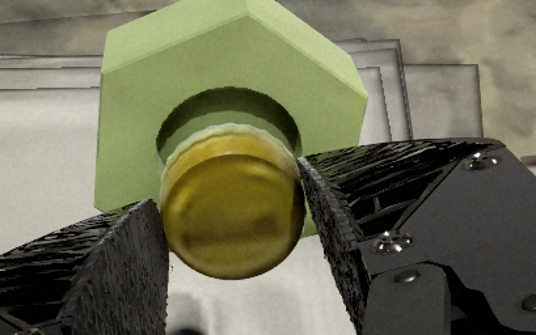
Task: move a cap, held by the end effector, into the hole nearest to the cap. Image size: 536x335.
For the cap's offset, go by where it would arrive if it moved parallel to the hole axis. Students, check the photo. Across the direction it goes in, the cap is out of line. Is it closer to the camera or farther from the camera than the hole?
Closer
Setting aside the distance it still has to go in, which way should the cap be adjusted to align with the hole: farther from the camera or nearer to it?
Farther
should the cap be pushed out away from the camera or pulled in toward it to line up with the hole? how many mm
pushed out away from the camera, 1.6 mm
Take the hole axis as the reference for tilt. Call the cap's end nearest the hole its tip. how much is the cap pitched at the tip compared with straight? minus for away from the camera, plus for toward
-6°
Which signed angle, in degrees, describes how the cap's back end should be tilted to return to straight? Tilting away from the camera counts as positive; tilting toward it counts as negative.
+6°
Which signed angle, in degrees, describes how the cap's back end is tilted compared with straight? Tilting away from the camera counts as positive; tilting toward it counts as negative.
-6°
